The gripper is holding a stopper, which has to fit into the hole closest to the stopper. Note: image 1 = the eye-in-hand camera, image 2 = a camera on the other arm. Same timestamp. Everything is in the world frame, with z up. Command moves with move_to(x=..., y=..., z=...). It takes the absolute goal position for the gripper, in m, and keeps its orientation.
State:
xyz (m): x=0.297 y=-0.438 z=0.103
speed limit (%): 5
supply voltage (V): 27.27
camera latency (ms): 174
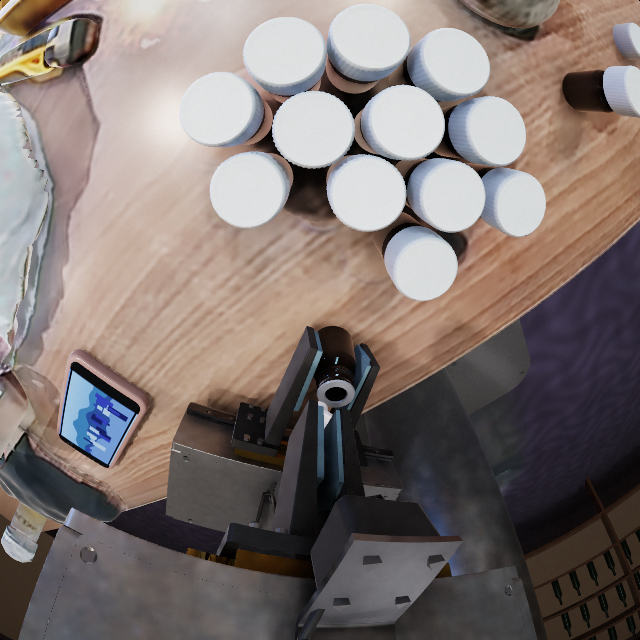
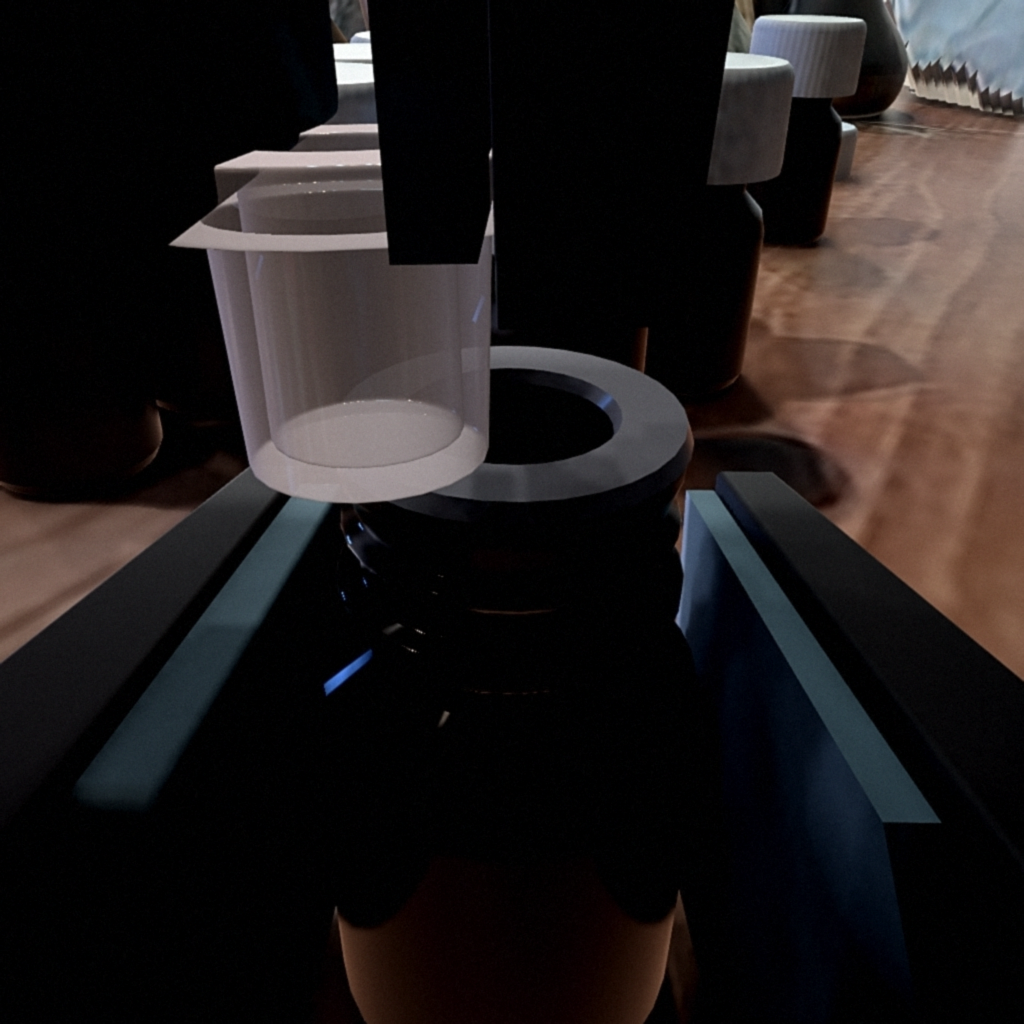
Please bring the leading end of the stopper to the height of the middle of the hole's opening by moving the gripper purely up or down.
move_to(x=0.297, y=-0.438, z=0.100)
